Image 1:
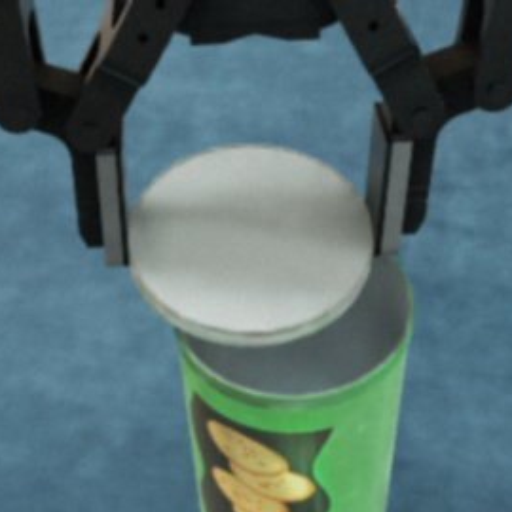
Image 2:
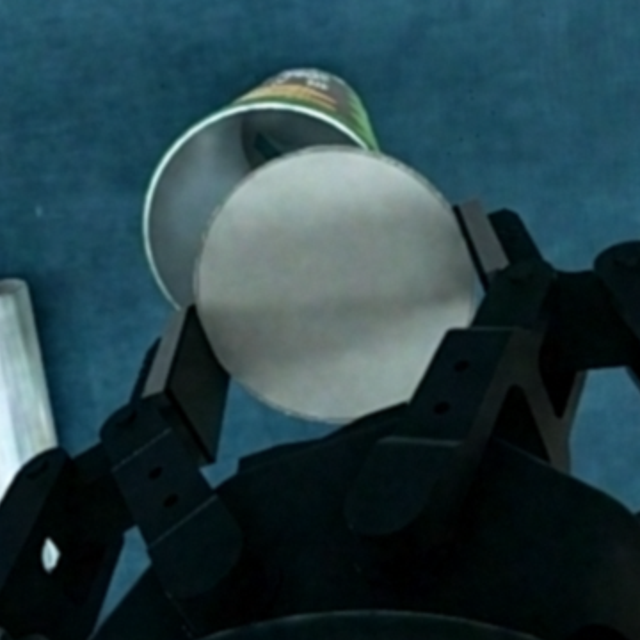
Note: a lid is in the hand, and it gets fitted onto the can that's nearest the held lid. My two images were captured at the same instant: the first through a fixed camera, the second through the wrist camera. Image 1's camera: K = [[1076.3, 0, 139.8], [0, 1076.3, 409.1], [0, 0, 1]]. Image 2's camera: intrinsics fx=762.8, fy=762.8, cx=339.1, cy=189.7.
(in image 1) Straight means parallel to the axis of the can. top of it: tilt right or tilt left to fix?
left
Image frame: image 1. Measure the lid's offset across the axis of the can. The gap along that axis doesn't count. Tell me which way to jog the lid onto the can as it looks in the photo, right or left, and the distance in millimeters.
Right, 12 millimeters
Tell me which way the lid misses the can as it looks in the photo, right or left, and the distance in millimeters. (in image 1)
Left, 12 millimeters
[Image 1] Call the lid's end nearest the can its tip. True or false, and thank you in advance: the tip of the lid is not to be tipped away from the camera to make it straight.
True
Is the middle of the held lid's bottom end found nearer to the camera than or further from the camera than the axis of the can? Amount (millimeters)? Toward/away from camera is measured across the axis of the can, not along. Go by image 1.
16 mm further
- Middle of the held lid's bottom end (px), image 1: (248, 247)
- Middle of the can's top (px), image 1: (291, 302)
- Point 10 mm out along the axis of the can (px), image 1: (291, 278)
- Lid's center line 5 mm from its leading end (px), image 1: (249, 236)
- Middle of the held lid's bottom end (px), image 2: (335, 281)
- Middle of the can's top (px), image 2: (272, 231)
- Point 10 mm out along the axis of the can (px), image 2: (268, 242)
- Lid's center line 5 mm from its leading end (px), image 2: (333, 287)
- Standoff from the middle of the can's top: 6 mm
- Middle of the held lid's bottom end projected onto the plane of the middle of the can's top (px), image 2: (335, 274)
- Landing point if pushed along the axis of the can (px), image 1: (249, 262)
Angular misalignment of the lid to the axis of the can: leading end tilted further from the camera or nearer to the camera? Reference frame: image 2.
Further
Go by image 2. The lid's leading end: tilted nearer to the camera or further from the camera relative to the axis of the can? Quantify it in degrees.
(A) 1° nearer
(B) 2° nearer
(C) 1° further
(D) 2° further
D
